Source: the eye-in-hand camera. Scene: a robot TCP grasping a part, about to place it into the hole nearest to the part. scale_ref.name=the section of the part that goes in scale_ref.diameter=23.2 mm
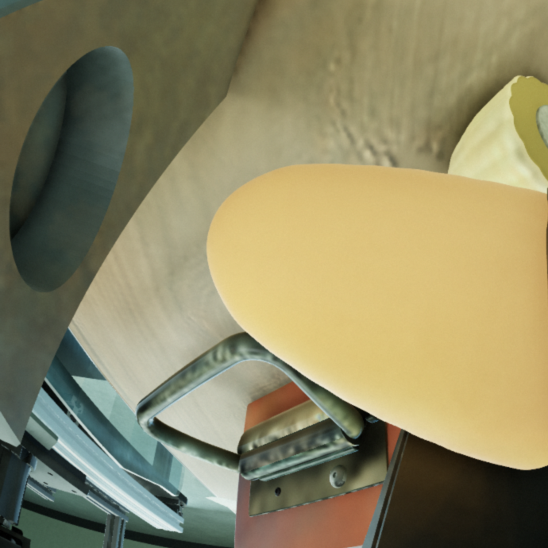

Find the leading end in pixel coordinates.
(212, 225)
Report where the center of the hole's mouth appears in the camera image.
(78, 170)
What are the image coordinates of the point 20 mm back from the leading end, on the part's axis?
(371, 281)
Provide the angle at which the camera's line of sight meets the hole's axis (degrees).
63
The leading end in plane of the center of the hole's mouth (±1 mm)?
No
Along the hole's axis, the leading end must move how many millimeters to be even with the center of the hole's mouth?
18.7 mm
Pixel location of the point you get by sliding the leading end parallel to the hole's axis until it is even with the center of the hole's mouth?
(78, 178)
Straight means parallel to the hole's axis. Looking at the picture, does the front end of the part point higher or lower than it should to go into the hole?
higher
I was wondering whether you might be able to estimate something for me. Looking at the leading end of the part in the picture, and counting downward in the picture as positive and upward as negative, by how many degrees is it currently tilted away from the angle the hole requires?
-2°
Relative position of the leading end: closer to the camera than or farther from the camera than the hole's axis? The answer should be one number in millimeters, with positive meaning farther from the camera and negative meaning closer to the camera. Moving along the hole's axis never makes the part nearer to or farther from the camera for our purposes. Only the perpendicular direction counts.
0.6
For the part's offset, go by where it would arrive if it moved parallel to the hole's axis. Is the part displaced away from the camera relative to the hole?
Yes
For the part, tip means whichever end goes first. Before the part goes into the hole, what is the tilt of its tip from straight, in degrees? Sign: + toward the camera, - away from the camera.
-5°
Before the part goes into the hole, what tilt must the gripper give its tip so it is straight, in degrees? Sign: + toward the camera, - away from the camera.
+5°
